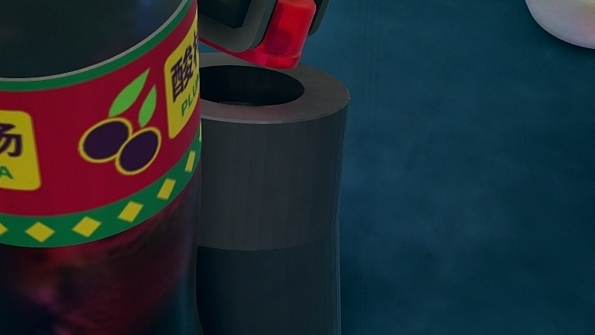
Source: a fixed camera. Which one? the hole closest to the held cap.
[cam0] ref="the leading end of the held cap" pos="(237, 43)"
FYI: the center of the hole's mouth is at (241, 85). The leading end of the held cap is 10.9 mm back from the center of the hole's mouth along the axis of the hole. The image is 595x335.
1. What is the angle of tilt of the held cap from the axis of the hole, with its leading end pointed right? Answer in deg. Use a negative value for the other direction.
-16
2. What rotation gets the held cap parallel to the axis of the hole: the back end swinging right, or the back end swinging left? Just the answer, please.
Left
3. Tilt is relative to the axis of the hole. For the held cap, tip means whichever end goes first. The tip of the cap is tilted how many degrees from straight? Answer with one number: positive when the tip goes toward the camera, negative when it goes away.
+2°
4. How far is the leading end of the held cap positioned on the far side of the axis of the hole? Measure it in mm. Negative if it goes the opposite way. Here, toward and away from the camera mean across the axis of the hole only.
-0.7
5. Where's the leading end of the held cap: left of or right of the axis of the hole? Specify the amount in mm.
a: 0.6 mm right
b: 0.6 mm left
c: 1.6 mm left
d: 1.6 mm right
c
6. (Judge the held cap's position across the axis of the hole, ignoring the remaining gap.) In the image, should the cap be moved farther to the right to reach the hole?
Yes
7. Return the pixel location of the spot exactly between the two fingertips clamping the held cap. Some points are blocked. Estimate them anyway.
(252, 7)
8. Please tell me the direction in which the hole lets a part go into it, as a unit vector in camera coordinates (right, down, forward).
[-0.08, 0.94, 0.34]
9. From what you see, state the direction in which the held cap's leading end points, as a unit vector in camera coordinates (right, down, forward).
[-0.35, 0.89, 0.28]
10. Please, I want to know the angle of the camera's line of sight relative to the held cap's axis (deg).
76°
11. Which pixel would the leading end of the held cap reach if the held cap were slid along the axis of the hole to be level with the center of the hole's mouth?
(234, 85)
